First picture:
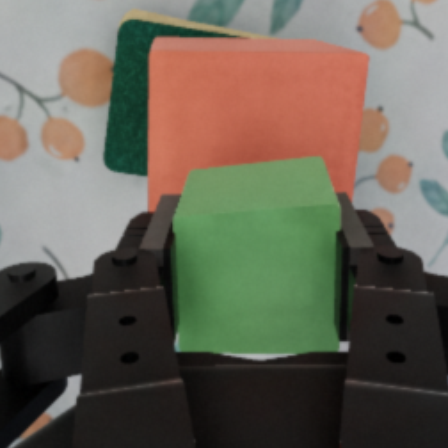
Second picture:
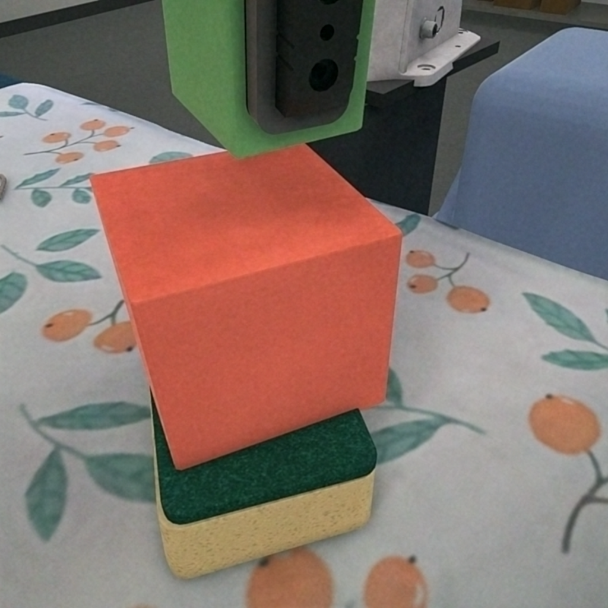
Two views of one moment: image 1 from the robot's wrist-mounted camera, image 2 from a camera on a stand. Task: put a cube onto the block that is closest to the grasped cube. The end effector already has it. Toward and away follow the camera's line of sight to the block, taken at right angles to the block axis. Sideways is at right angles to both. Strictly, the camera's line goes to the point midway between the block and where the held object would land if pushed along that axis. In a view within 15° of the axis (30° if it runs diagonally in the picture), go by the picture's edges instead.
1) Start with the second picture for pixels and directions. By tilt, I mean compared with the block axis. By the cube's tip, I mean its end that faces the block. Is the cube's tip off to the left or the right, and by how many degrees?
The left, 2°

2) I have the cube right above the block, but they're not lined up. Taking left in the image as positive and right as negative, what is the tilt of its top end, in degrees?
-2°

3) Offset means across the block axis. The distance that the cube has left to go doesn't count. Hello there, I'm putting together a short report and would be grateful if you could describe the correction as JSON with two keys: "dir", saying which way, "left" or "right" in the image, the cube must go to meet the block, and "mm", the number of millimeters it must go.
{"dir": "left", "mm": 11}

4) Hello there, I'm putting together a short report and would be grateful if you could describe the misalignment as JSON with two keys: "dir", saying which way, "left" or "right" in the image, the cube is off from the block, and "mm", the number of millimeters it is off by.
{"dir": "right", "mm": 11}

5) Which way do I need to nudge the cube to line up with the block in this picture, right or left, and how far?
Left, 11 mm

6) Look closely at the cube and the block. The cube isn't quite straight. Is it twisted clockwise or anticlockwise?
anticlockwise

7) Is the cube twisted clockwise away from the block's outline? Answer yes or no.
No

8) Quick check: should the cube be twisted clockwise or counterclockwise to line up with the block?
clockwise

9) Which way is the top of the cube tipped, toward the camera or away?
toward

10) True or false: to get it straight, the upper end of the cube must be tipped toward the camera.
False

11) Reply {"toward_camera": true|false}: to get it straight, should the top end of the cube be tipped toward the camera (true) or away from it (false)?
{"toward_camera": false}
